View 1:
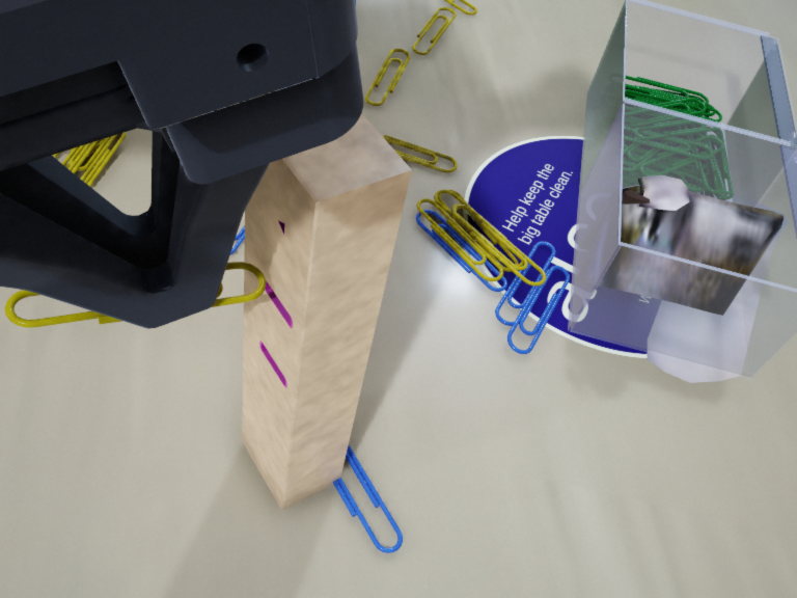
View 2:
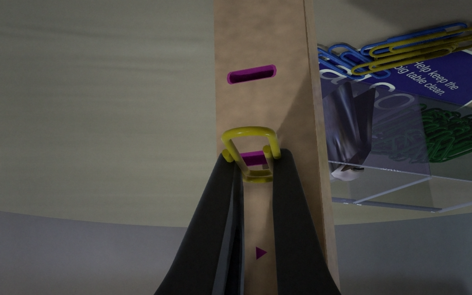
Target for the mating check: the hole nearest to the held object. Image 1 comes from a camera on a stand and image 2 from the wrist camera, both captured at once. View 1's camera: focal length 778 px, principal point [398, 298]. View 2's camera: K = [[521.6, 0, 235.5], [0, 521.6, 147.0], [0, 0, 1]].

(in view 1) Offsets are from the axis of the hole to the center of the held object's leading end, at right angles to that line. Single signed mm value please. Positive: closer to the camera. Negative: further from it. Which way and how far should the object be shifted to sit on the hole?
-4
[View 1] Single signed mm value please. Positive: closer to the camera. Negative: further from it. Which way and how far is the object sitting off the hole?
4
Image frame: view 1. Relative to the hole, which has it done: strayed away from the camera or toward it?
toward
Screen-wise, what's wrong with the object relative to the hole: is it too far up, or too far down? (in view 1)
It's too far up on the screen.
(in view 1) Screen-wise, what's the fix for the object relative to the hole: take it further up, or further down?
Take it further down on the screen.
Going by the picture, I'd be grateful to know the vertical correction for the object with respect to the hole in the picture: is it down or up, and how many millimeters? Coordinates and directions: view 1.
Down, 6 mm
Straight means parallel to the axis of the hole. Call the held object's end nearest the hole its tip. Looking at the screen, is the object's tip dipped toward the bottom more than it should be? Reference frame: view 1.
Yes
